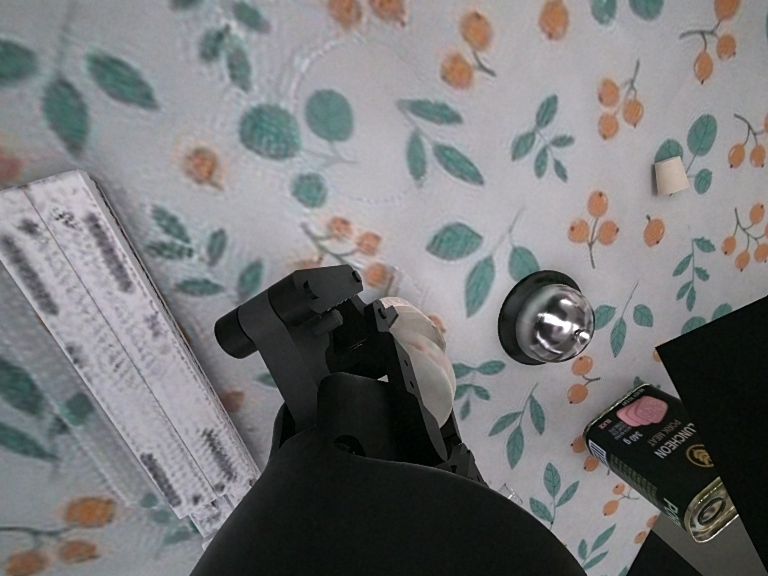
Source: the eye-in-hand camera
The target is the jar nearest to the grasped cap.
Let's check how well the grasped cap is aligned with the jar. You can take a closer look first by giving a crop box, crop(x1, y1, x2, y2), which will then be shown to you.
crop(250, 270, 490, 510)
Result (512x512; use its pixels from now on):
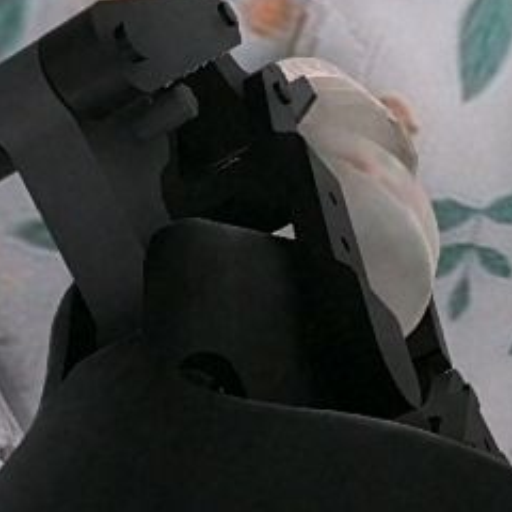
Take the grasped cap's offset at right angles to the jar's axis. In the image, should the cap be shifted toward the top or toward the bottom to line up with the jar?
Toward the bottom
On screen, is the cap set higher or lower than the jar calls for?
higher
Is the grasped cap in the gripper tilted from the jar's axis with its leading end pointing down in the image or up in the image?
up
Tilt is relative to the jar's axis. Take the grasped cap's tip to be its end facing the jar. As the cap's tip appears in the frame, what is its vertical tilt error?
Tip tilted up
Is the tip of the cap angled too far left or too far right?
Too far right
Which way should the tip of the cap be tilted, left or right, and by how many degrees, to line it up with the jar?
Left, 32.0 degrees
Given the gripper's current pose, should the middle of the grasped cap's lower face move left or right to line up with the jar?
right
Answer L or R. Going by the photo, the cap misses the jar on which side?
L
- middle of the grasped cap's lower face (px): (321, 228)
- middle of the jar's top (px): (340, 178)
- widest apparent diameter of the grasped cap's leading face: 236 px
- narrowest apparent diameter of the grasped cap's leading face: 189 px
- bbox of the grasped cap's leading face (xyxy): [215, 122, 439, 324]
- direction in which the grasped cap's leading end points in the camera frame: [0.30, -0.32, 0.90]
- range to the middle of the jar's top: 19.9 cm
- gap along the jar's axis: 0.0315 m
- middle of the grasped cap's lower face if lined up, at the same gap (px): (382, 231)
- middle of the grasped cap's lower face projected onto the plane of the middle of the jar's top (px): (287, 174)
